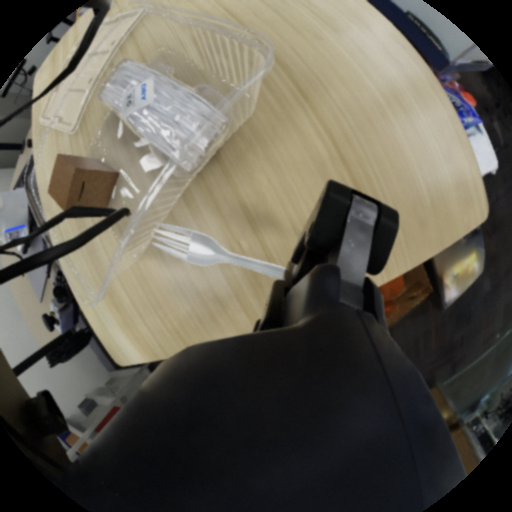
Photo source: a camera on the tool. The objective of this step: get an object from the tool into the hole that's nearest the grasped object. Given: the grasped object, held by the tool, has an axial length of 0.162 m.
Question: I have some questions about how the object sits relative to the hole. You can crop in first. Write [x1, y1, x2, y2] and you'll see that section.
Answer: [50, 80, 310, 340]
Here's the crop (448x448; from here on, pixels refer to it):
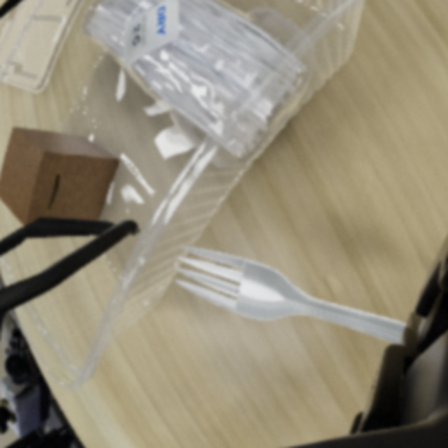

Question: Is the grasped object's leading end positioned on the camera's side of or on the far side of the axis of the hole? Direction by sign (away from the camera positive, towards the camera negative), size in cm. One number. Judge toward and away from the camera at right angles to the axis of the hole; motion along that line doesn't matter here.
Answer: -1.35

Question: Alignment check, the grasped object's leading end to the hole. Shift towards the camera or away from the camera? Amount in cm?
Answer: 1.35 cm away

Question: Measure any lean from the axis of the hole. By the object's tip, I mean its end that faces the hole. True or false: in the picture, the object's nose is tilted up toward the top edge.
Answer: False

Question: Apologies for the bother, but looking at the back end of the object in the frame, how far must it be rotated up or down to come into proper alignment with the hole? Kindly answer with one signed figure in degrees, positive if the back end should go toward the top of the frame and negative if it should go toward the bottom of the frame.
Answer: -14°

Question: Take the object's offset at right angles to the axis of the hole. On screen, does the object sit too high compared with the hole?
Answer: Yes

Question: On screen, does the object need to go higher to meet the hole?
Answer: No

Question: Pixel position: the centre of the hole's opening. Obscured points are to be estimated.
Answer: x=54, y=192

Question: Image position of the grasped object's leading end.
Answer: x=177, y=263

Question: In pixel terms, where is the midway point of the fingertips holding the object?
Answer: x=425, y=340

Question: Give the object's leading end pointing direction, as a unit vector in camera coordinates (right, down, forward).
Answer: [-0.95, -0.31, 0.00]

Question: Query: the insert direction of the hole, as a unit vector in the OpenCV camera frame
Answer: [-0.85, -0.53, 0.01]

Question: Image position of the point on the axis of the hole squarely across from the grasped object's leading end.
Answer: x=174, y=288

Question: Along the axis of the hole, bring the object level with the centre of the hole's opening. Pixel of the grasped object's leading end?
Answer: x=54, y=168
